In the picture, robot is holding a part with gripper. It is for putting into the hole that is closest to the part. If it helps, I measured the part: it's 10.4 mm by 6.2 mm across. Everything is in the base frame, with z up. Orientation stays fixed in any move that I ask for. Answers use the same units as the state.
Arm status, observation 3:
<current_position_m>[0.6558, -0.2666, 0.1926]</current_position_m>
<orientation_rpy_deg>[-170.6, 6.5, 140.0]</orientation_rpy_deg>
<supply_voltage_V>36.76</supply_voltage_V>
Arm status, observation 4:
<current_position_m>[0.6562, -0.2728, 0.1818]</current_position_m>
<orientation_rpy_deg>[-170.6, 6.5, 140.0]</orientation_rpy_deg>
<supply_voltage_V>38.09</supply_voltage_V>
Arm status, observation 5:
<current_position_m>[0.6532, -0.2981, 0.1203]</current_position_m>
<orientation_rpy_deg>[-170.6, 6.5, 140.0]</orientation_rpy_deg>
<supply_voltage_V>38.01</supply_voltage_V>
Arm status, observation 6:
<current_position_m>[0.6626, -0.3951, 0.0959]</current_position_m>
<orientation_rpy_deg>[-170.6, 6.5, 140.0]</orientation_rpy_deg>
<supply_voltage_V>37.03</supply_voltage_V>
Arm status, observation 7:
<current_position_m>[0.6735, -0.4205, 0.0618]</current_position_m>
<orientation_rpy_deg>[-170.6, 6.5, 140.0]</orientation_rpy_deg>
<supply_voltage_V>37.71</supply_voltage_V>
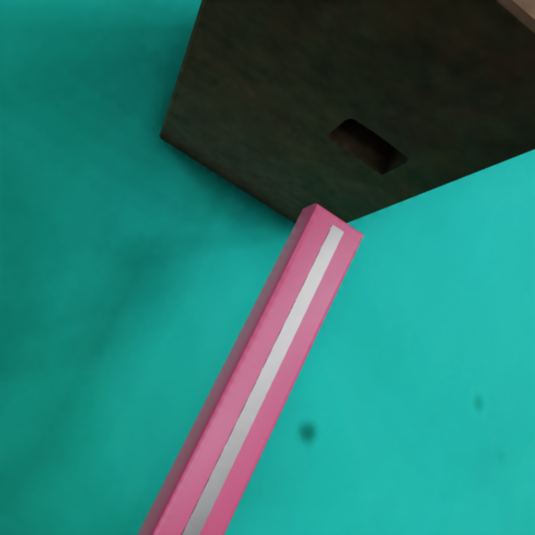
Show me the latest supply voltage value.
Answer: 37.71 V
